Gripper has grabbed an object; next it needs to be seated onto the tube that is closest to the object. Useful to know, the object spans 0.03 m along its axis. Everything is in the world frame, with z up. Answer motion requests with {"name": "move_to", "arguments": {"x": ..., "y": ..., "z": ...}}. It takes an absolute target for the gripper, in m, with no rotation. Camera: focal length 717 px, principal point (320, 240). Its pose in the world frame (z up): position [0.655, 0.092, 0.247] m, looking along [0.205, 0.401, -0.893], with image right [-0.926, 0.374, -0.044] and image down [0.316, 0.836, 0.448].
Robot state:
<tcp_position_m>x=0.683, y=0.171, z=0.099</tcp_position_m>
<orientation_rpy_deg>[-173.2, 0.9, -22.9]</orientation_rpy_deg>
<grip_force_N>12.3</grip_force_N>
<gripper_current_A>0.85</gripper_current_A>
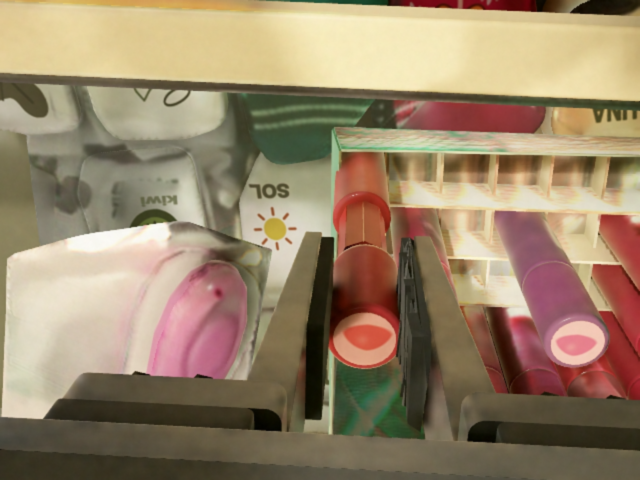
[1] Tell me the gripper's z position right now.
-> 0.099
